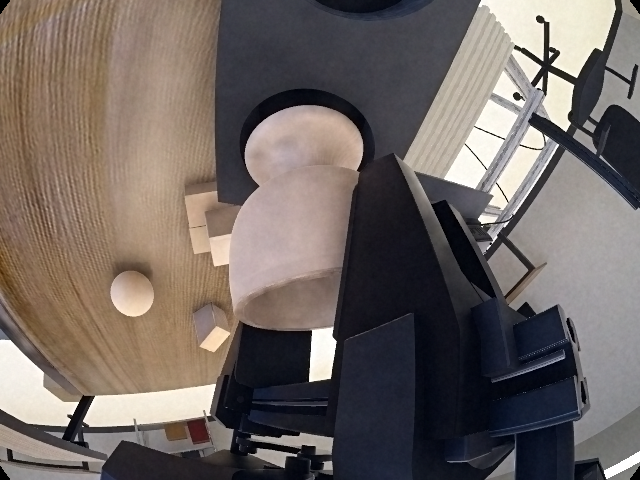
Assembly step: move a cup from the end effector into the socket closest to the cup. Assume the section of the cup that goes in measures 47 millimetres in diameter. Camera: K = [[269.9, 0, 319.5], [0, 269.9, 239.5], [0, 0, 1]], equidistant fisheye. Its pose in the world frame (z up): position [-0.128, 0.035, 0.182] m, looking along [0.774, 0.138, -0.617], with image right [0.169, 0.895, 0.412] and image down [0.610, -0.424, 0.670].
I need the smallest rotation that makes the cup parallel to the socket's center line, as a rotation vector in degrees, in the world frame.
[9, -8, -4]
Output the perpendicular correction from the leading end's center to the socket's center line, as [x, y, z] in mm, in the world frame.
[2.4, -0.1, -0.1]
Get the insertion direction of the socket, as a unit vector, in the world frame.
[0.00, 0.45, -0.89]
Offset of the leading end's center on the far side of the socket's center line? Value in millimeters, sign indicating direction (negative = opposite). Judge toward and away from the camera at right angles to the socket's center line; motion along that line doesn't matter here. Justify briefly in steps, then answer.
Leading end at [304, 153], socket at [306, 152]
Gap along the axis ≈ 4.5 mm
Pushed straight in, it lands at [305, 147]
Its miss has a component of 5.0 px to the near side
Scale that way ≈ 2.16 px/mm
Offset = 5.0 / 2.16 = 2.3 mm
Answer: -2.3
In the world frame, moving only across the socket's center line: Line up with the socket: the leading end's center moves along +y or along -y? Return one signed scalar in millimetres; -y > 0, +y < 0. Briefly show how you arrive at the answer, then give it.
Move right ≈ 0.6 mm, along [0.32, 0.84, 0.43]
Move to the far side ≈ 2.3 mm, along [0.95, -0.28, -0.15]
y: 0.6 × 0.84 + 2.3 × -0.28 = -0.1 mm
Answer: 0.1
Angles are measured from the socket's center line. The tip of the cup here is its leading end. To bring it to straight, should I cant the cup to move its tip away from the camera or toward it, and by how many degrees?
Tip away from the camera, 5°
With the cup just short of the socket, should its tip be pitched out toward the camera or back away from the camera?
Back away from the camera
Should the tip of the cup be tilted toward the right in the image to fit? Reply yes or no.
yes
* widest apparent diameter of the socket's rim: 136 px
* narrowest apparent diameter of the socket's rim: 111 px
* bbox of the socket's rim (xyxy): [239, 88, 374, 201]
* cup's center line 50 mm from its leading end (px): [324, 282]
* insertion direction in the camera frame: [0.04, -0.79, 0.61]
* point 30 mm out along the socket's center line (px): [298, 207]
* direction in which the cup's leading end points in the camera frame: [-0.14, -0.85, 0.51]
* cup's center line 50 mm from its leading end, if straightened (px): [288, 273]
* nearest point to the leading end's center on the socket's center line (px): [305, 159]
